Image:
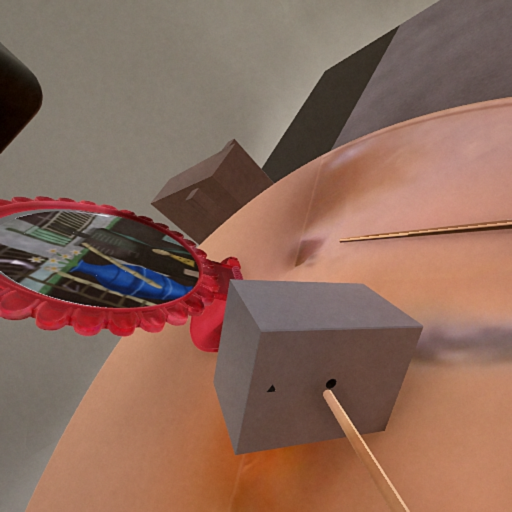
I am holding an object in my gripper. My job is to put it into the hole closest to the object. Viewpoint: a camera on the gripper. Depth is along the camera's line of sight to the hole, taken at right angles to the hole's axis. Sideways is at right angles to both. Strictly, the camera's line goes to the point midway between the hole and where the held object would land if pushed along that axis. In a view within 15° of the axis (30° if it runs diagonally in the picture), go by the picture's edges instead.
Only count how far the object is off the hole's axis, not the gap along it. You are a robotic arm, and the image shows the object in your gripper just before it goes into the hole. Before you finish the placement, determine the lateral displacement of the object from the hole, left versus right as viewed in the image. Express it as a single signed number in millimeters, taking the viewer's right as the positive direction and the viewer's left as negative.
-3.8 mm

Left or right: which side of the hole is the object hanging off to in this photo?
left

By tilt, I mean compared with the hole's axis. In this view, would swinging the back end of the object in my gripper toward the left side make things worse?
Yes

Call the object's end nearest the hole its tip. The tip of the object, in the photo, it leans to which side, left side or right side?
right

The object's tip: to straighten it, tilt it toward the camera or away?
Toward, by 12°.

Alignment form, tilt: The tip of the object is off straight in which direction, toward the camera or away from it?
The tip is off straight by 12° away from the camera.
